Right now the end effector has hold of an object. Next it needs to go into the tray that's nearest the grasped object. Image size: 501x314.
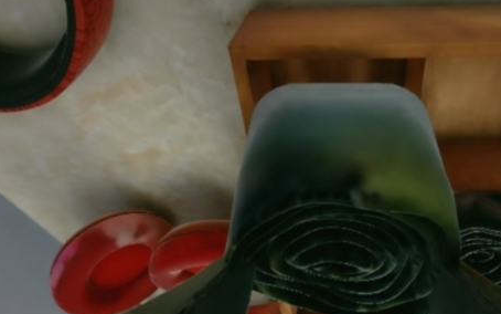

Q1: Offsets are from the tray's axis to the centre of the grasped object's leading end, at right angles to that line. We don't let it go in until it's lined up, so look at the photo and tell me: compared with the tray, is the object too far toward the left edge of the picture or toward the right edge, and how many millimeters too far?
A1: Toward the right edge, 1.6 mm
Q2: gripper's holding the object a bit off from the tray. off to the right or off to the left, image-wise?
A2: to the right
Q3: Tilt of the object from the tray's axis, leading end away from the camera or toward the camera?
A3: toward
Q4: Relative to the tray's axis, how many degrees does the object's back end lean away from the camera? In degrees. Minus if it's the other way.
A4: 5
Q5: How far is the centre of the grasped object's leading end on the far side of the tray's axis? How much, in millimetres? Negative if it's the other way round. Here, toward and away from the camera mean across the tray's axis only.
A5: -0.9
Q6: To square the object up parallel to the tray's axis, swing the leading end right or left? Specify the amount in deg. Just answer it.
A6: 0 degrees
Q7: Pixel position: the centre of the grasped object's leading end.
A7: (339, 151)
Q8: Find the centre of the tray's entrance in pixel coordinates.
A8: (336, 132)
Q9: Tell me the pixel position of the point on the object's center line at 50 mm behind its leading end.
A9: (338, 245)
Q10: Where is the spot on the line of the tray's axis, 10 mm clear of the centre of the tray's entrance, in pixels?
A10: (336, 144)
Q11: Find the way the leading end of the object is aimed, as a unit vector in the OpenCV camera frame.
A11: [0.03, -0.67, 0.74]
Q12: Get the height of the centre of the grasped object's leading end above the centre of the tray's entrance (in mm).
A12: 16.4 mm
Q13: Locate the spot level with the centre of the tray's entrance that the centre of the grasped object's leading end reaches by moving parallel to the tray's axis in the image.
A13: (340, 131)
